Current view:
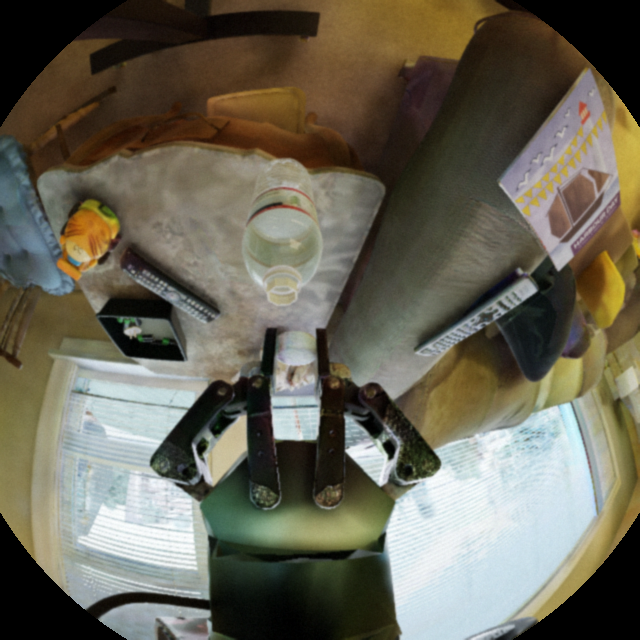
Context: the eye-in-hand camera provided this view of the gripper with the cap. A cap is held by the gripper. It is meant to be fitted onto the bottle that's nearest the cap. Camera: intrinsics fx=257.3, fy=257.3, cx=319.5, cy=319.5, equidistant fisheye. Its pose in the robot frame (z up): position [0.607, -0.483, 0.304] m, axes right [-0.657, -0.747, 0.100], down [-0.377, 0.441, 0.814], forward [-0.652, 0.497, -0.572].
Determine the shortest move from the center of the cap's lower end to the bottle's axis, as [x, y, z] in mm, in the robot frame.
[12.6, -2.1, 0.0]

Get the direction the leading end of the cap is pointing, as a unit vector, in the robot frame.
[-0.03, -0.06, -1.00]

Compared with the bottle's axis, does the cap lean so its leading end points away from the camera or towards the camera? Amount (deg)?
1° towards

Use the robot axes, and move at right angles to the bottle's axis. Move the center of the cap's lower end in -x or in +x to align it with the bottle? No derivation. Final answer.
+x

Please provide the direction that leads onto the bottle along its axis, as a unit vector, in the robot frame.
[0.00, 0.00, -1.00]

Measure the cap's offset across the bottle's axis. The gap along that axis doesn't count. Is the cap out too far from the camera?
Yes

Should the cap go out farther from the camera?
No

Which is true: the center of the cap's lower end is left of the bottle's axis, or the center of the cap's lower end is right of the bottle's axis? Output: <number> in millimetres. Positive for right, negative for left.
7.6
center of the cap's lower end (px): [295, 341]
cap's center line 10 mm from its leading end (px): [295, 356]
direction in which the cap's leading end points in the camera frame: [-0.04, -0.83, 0.56]
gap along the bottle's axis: 29.4 mm
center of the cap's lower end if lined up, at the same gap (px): [283, 333]
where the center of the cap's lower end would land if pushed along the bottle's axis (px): [293, 305]
